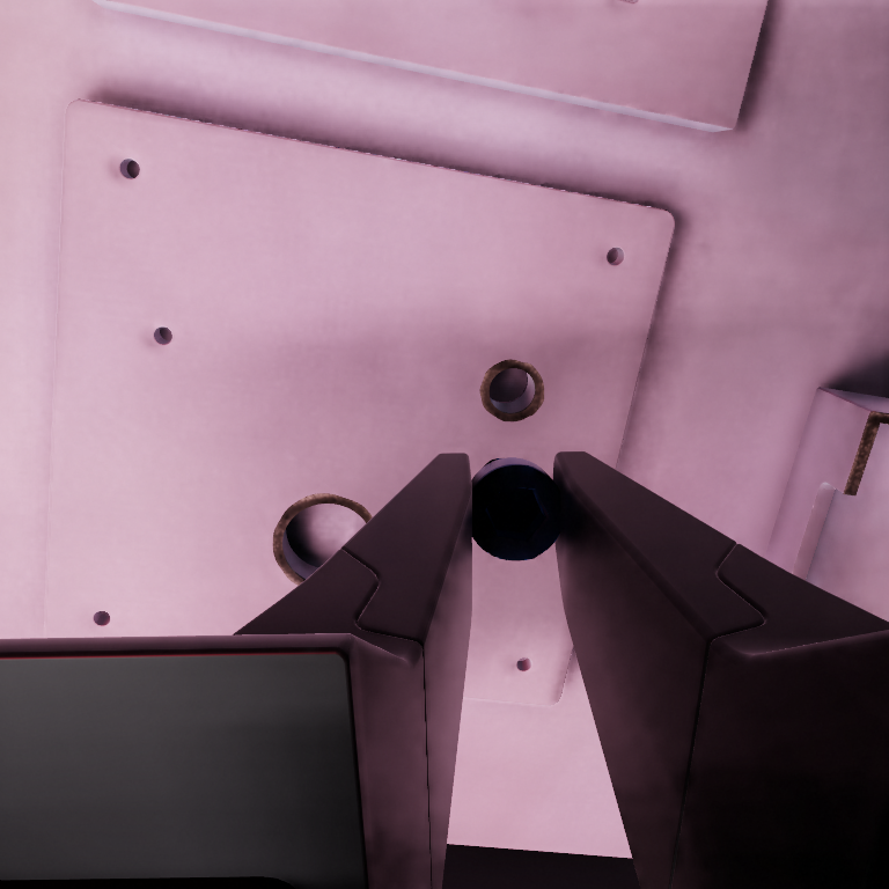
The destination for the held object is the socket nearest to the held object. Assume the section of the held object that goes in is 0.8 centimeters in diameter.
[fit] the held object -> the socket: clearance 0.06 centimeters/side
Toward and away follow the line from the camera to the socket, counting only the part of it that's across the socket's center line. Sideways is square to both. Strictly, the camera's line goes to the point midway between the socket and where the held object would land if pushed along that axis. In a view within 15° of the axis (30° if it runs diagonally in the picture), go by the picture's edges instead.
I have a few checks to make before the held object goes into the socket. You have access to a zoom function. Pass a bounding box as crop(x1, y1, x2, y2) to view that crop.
crop(300, 310, 640, 650)
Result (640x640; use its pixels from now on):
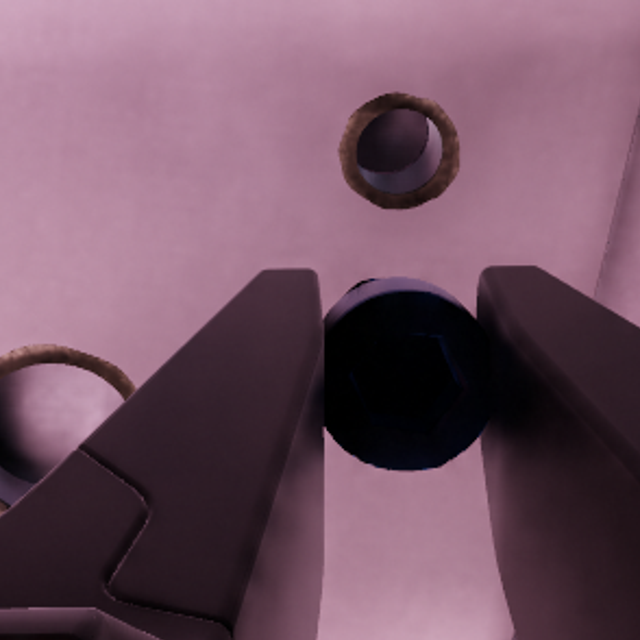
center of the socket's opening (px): [399, 152]
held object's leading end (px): [379, 324]
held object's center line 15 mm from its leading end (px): [392, 351]
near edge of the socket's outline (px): [379, 114]
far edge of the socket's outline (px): [420, 189]
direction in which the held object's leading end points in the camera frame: [0.01, -0.09, 1.00]
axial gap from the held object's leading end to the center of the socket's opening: 34.9 mm
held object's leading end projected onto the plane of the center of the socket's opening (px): [330, 213]

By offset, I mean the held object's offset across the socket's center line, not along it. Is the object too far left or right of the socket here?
left

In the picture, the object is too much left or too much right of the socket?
Too much left

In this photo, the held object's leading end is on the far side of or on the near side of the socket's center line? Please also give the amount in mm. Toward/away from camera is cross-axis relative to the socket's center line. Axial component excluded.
far side, 2.2 mm

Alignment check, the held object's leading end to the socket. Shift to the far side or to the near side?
near side

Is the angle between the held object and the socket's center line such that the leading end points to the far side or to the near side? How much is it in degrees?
far side, 13°
